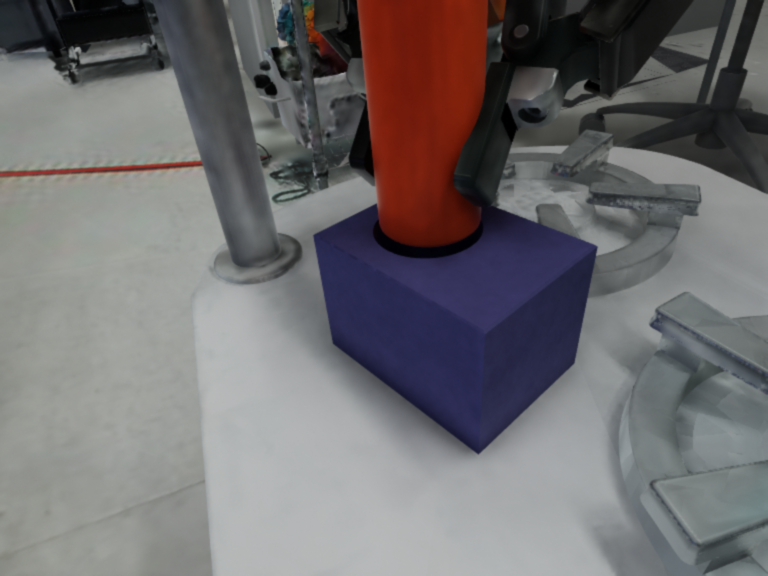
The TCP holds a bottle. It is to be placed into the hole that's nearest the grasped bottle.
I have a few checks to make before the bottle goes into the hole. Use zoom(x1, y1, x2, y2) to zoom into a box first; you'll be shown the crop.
zoom(300, 0, 650, 350)
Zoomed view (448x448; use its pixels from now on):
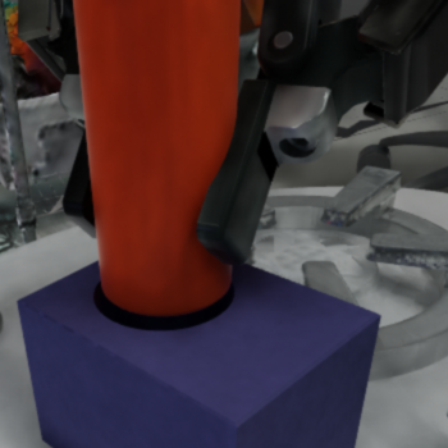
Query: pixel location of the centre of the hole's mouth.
(163, 291)
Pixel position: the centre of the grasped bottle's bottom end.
(165, 283)
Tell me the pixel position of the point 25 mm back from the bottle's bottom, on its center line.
(162, 195)
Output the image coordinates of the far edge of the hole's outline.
(162, 258)
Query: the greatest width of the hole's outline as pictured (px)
141
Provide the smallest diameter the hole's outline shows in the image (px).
72
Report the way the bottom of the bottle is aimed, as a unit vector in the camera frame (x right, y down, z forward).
[0.08, 0.79, 0.60]
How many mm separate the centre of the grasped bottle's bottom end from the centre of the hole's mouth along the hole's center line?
1 mm
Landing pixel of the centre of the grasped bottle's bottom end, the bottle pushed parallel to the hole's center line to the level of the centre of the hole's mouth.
(166, 286)
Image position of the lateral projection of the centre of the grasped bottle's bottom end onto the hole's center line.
(163, 288)
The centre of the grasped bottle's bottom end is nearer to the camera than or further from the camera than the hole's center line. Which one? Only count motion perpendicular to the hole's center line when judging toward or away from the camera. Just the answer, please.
Further
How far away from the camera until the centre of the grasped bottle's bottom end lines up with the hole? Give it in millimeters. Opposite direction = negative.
-3
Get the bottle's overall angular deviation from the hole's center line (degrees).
0.4
